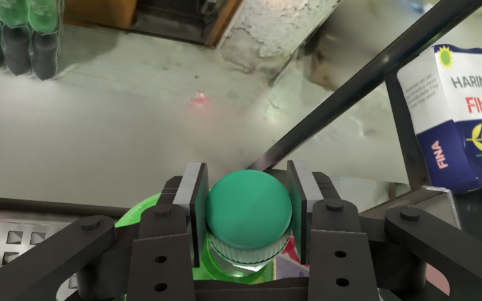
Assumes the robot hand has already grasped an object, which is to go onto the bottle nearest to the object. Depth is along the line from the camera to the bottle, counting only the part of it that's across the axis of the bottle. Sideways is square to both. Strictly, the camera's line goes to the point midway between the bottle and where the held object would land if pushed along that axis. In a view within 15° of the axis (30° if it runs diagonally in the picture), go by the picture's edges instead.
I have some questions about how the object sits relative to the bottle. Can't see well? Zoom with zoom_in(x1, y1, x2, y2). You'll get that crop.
zoom_in(130, 141, 290, 301)
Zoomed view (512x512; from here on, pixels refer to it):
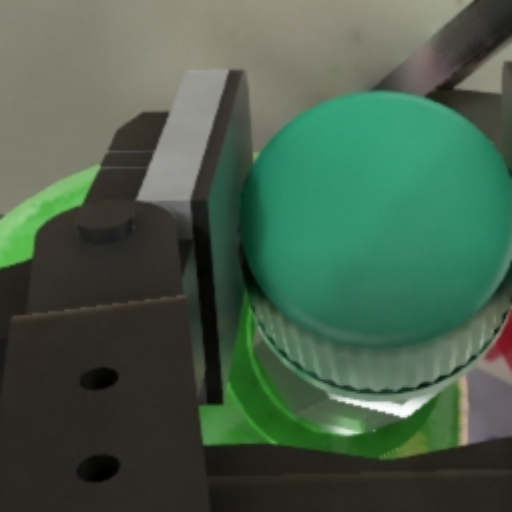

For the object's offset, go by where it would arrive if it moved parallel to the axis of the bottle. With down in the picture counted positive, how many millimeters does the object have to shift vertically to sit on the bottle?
4.5 mm

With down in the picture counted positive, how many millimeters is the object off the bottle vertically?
-4.5 mm

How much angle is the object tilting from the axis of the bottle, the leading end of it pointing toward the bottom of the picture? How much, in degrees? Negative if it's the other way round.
18

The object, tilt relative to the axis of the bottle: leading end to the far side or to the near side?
Far side

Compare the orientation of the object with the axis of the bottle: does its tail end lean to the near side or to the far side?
Near side

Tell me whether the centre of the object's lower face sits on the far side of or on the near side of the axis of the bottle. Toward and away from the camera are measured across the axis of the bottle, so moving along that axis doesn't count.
Near side

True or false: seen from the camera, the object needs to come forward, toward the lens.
False

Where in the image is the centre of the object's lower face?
[380, 267]

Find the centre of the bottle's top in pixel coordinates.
[382, 311]

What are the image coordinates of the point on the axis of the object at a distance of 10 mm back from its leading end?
[379, 233]

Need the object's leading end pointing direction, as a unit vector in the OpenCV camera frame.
[0.03, 0.53, 0.85]

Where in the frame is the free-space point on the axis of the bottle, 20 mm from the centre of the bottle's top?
[454, 271]

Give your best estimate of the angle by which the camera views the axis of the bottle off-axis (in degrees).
28

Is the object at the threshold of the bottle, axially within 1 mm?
No

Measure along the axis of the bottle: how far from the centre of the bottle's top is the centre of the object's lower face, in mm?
12.2 mm

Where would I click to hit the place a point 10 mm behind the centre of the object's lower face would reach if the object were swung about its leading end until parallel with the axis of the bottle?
[417, 244]

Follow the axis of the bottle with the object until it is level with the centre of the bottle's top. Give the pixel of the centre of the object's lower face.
[341, 293]
